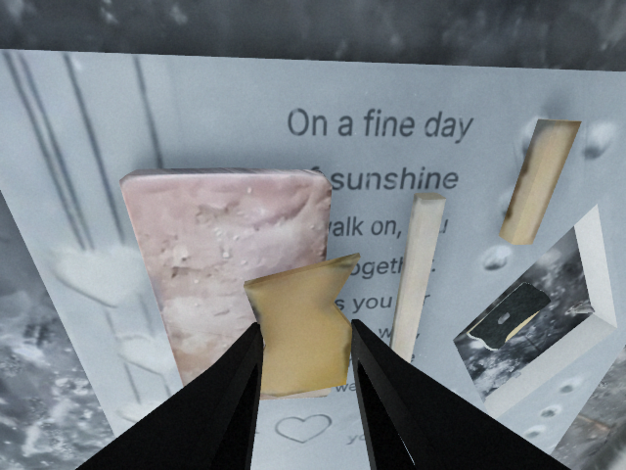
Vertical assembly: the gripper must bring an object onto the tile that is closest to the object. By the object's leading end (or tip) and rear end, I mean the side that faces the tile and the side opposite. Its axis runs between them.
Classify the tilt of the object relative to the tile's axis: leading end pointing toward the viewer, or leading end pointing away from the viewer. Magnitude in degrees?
1° toward
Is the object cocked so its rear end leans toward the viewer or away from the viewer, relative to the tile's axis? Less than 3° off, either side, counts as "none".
none
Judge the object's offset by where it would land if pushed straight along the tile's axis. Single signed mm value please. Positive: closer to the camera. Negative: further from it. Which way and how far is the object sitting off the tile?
-4.2
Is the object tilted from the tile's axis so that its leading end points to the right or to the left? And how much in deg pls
4° right
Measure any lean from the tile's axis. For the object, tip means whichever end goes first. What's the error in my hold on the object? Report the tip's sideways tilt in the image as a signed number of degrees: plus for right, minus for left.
4°
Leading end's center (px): (298, 330)
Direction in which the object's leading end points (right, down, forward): [-0.04, -0.44, 0.90]
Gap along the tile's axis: 5.6 mm
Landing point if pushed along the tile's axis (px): (297, 320)
